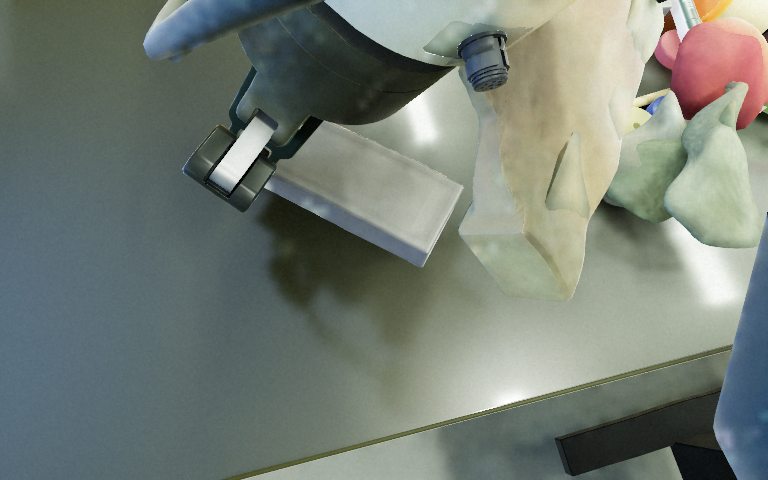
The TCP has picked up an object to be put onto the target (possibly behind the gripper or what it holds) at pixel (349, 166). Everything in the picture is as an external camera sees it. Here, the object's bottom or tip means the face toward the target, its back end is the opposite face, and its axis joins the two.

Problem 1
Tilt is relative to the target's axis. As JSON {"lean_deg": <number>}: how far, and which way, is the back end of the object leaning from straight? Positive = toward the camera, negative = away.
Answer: {"lean_deg": -4}
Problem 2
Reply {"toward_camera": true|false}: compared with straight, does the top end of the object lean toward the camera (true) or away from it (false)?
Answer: {"toward_camera": false}
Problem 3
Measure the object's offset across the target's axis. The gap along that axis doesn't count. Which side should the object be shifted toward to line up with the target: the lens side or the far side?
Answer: the far side
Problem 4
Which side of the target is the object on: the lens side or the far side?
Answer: the lens side
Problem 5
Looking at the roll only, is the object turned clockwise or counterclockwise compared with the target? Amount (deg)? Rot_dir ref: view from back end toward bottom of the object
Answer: 3° clockwise
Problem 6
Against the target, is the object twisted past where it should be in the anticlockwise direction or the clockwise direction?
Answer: clockwise
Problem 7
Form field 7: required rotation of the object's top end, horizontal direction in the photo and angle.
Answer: Right, 2°
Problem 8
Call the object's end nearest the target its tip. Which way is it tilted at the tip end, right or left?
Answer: right
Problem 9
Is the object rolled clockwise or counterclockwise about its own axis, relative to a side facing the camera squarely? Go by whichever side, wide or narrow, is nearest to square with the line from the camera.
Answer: Clockwise
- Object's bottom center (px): (345, 189)
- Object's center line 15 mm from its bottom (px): (345, 177)
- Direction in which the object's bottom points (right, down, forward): [-0.05, 0.37, 0.93]
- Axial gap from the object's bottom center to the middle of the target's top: 11.4 mm
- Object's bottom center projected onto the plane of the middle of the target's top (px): (345, 197)
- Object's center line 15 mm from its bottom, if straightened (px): (345, 179)
